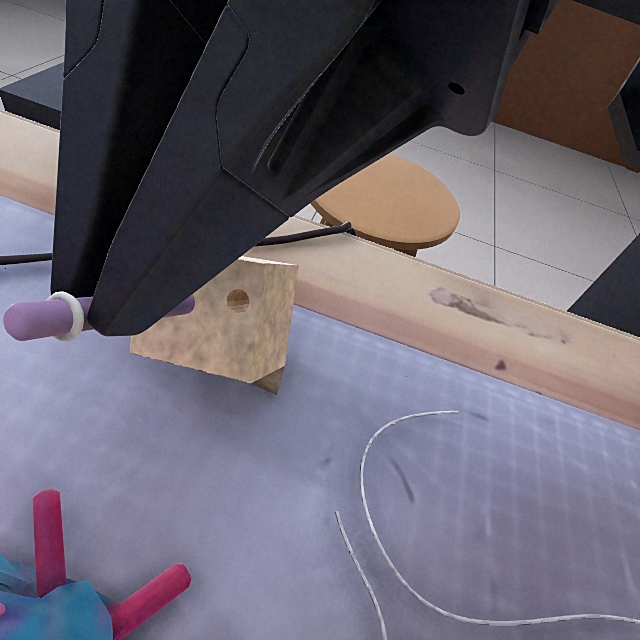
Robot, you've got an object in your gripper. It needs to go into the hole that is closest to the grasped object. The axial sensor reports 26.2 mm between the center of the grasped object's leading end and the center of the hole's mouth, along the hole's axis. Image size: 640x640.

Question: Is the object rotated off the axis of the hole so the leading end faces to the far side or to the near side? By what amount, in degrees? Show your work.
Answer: Leading end at (186, 301)
30 mm back along its center line: (73, 315)
If it were straight, that would be at (78, 311)
The difference has a component of 4.8 px to the far side
At about 4.81 px/mm, that's 4.8 / 4.81 = 1.0 mm
Its back end leans asin(1.0 / 30) = 2° that way, so its leading end points to the near side
Final answer: 2° to the near side
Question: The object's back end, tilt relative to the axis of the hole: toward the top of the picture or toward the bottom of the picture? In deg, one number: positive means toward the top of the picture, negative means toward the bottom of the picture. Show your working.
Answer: Leading end at (186, 301)
30 mm back along its center line: (73, 315)
If it were straight, that would be at (78, 311)
The difference has a component of 3.2 px toward the bottom of the picture
At about 6.16 px/mm, that's 3.2 / 6.16 = 0.5 mm
Its back end leans asin(0.5 / 30) = 1° that way, so its leading end points toward the top of the picture
Final answer: -1
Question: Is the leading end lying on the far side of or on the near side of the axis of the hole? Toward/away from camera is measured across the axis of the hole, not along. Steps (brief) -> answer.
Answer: Leading end at (186, 301), hole at (237, 301)
Gap along the axis ≈ 26.2 mm
Pushed straight in, it lands at (240, 296)
Its miss has a component of 3.5 px to the near side
Scale that way ≈ 3.14 px/mm
Offset = 3.5 / 3.14 = 1.1 mm
Final answer: near side
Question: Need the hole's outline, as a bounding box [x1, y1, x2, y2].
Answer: [226, 289, 249, 313]
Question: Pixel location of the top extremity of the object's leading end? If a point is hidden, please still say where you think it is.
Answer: (185, 289)
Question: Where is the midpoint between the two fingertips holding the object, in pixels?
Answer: (104, 322)
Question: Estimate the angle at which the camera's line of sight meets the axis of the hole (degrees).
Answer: 28
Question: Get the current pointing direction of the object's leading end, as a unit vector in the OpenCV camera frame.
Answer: [0.33, -0.12, 0.94]
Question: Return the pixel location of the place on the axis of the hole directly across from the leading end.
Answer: (183, 307)
